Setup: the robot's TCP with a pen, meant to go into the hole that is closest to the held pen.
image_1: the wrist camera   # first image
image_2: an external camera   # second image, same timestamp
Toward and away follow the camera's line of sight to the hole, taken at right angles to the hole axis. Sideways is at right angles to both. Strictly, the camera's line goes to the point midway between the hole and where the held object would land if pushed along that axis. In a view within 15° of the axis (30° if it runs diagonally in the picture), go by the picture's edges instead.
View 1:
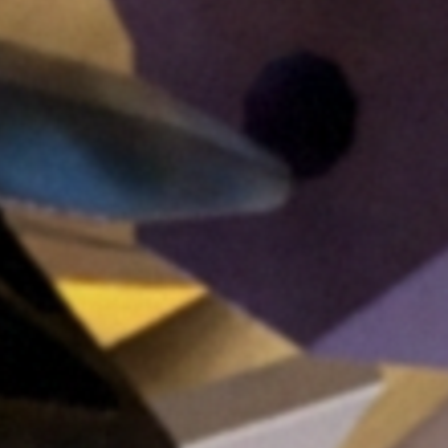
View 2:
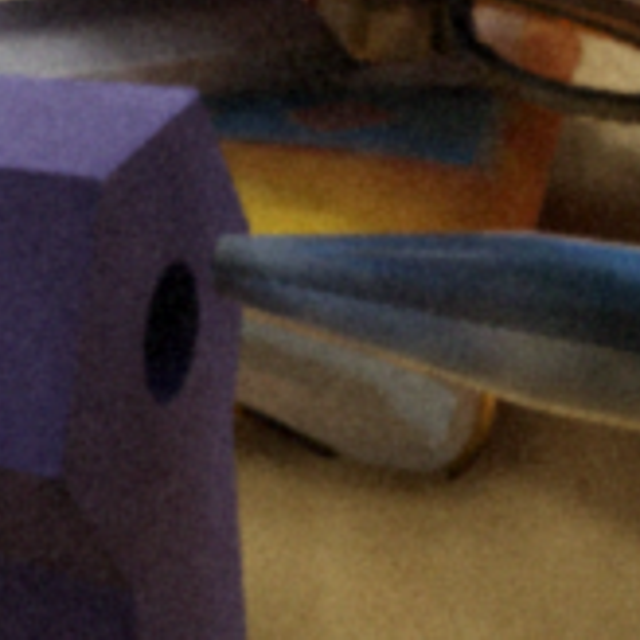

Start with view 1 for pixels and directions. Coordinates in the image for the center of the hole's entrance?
[298, 116]
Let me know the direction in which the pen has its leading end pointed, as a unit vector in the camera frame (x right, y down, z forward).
[0.65, 0.23, 0.73]
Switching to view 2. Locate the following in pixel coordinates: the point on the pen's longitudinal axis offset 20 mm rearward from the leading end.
[536, 314]
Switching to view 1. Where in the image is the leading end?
[267, 180]
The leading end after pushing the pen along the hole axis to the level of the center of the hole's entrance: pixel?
[285, 184]
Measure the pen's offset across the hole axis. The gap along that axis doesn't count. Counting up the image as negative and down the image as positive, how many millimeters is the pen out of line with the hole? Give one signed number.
+5 mm
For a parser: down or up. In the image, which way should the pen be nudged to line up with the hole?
up
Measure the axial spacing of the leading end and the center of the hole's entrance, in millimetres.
2 mm
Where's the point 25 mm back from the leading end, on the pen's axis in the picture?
[52, 138]
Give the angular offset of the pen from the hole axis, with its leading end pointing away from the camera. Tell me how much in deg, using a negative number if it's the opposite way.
-1.2
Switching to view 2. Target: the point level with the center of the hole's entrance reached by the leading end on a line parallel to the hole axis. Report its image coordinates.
[187, 260]
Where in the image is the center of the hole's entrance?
[172, 331]
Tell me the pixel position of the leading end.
[221, 265]
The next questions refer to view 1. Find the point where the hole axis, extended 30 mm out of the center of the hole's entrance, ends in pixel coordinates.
[51, 58]
